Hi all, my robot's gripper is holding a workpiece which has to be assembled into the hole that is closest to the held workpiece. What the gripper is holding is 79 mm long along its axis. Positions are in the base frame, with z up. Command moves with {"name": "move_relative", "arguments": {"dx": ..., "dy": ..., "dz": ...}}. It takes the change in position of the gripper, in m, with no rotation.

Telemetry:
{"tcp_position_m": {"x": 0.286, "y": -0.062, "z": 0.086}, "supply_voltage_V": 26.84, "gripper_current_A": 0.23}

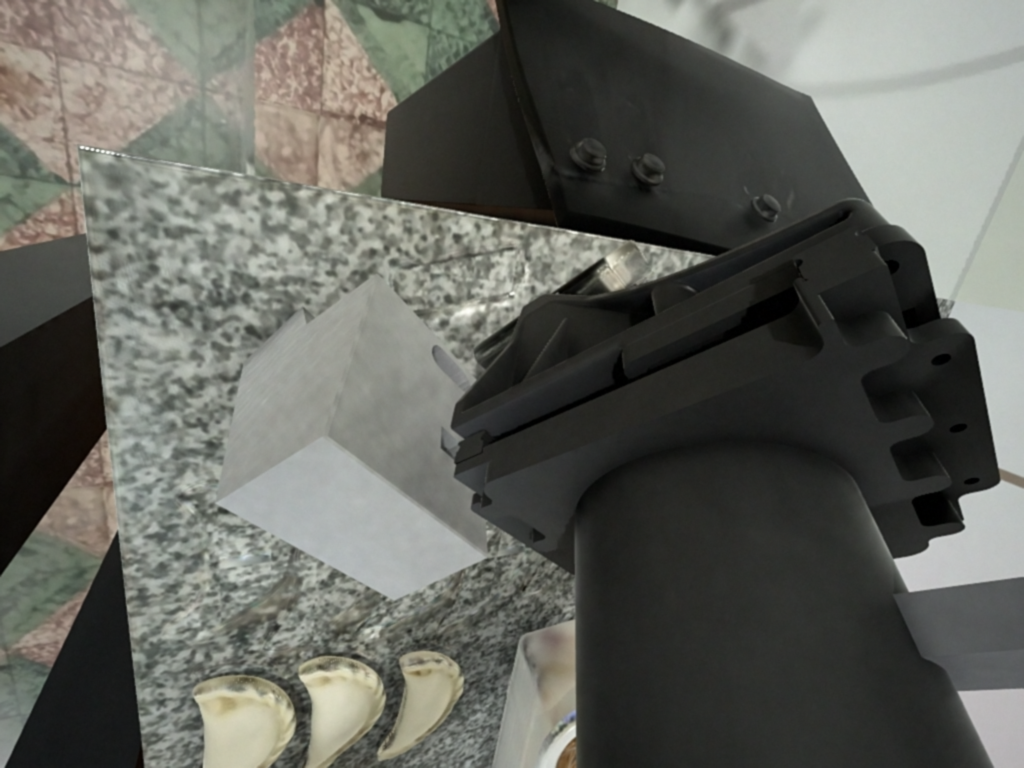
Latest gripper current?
0.23 A
